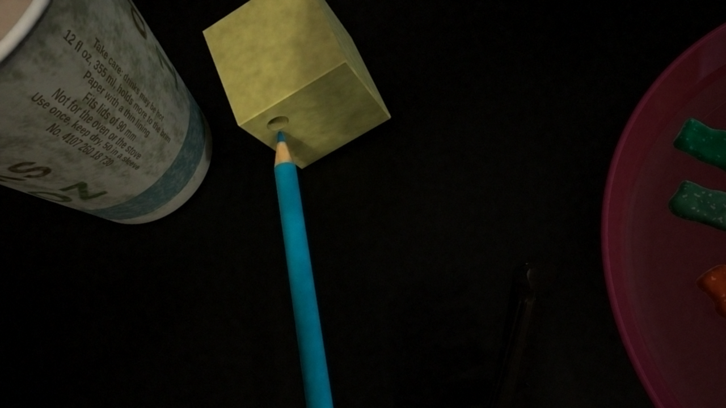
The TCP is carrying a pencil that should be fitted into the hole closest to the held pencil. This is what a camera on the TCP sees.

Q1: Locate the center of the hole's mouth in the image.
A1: (277, 123)

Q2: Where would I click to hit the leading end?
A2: (279, 131)

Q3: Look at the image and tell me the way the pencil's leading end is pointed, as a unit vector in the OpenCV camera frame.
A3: [-0.18, -0.88, 0.45]

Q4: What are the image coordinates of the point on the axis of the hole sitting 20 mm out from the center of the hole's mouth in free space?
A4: (298, 173)

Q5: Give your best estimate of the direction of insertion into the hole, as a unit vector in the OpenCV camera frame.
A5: [-0.38, -0.85, 0.36]

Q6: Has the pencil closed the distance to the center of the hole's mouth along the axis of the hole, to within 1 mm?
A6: Yes

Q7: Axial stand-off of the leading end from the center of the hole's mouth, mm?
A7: 0.7 mm

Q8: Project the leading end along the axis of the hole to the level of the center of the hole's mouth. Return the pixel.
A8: (279, 129)

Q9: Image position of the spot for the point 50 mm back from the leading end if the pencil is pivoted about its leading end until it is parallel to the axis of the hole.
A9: (333, 261)

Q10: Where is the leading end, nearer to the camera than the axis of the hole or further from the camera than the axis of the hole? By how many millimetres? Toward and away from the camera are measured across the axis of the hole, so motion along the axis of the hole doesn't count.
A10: Further, 4.1 mm

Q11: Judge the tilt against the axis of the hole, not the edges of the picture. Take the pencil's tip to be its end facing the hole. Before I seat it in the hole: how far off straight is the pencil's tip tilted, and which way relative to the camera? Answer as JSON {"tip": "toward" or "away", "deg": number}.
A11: {"tip": "away", "deg": 5}

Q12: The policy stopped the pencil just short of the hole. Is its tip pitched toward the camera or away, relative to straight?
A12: Its tip is pitched away from the camera.
